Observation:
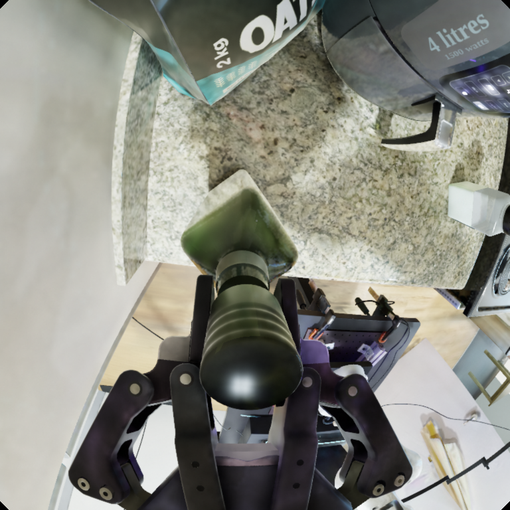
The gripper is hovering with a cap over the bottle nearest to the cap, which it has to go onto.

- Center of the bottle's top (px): [243, 298]
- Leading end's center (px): [245, 317]
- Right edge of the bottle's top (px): [270, 296]
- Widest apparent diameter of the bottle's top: 53 px
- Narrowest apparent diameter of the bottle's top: 43 px
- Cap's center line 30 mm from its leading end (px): [250, 363]
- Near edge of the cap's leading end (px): [243, 284]
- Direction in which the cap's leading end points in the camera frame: [-0.08, -0.26, 0.96]
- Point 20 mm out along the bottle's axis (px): [245, 322]

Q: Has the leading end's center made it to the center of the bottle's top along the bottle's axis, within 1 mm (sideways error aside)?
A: No
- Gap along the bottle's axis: 23.6 mm
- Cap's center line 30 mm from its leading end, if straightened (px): [250, 372]
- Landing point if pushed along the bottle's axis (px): [243, 288]
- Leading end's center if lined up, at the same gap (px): [245, 328]

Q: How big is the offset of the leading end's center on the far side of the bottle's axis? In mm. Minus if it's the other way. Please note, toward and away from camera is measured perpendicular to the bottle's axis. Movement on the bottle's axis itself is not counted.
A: -5.9

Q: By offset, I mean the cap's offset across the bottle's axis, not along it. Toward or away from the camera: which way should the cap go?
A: Away from the camera

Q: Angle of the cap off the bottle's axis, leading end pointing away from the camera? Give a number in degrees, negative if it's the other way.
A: 8.8

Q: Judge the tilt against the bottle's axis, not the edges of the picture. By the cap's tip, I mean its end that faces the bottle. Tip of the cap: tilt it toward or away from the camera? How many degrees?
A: Toward, 8.8°
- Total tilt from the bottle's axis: 8.8°
